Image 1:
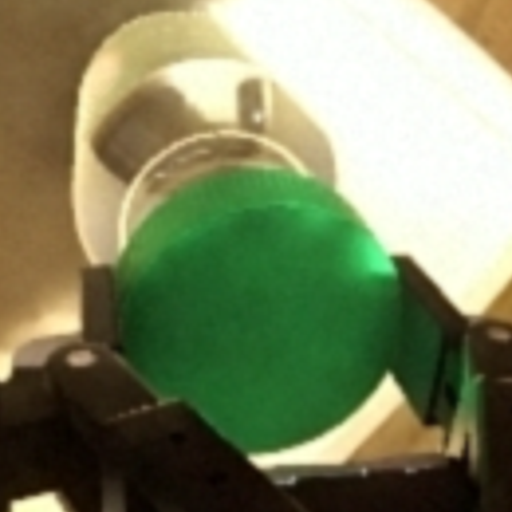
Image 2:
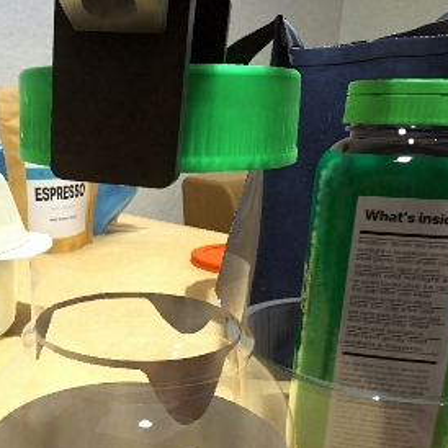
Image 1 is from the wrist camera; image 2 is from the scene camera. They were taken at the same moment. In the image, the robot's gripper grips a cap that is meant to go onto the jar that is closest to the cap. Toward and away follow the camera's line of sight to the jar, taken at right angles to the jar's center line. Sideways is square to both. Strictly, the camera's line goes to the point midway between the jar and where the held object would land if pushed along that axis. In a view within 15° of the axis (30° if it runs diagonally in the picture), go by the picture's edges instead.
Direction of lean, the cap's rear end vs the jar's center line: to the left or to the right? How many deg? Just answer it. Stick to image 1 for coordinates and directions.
1° right
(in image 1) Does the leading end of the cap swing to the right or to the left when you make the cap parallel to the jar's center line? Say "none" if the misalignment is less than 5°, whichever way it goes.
none
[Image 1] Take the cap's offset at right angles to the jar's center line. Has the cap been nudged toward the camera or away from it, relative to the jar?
Toward it
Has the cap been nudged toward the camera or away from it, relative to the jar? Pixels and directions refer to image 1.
Toward it
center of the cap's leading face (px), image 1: (249, 300)
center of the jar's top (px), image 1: (224, 236)
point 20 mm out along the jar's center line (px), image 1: (236, 270)
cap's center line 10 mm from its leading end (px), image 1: (258, 324)
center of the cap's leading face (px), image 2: (156, 157)
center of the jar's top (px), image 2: (137, 329)
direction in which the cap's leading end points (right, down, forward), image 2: [-0.01, 0.94, 0.34]
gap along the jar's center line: 40.4 mm
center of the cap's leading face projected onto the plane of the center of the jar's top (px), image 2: (151, 329)
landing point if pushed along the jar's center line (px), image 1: (221, 225)
